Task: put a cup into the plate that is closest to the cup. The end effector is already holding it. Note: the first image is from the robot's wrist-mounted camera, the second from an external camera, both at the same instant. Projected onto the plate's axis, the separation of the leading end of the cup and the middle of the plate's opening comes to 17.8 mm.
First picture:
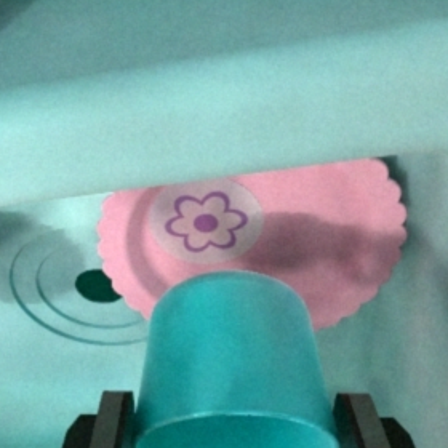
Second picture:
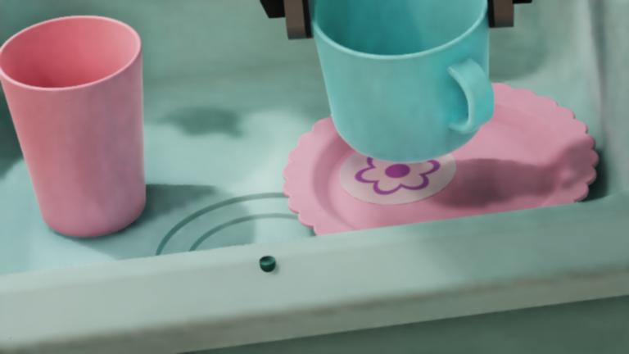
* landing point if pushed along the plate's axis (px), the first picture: [226, 264]
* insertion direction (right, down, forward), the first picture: [0.02, -0.71, 0.70]
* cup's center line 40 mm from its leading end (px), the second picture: [399, 8]

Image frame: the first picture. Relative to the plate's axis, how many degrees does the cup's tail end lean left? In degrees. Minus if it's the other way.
1

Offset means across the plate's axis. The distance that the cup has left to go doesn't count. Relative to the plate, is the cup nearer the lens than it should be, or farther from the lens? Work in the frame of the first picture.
Farther
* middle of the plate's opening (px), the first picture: [241, 254]
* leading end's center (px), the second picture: [411, 123]
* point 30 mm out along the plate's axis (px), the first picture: [248, 333]
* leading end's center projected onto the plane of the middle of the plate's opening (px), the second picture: [416, 175]
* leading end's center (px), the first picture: [228, 308]

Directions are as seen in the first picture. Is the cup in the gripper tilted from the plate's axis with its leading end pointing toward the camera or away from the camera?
toward

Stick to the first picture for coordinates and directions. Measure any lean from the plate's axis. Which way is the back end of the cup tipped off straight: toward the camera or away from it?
The back end is tipped away from the camera.
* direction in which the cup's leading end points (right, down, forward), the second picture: [0.11, 0.76, 0.64]
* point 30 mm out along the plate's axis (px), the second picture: [425, 77]
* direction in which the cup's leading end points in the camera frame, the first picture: [0.02, -0.79, 0.61]
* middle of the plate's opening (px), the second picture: [432, 166]
